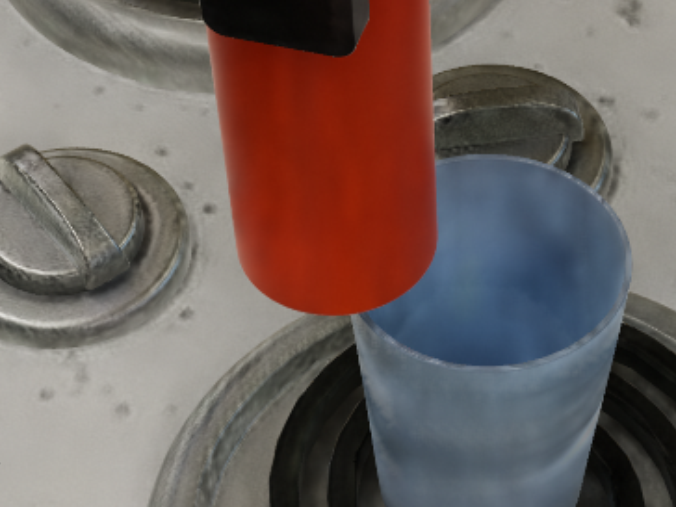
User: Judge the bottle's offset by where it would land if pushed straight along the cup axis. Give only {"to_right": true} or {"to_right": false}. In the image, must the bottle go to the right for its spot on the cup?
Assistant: {"to_right": true}

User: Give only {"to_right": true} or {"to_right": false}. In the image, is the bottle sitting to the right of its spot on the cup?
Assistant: {"to_right": false}

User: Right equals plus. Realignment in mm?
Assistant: 25 mm
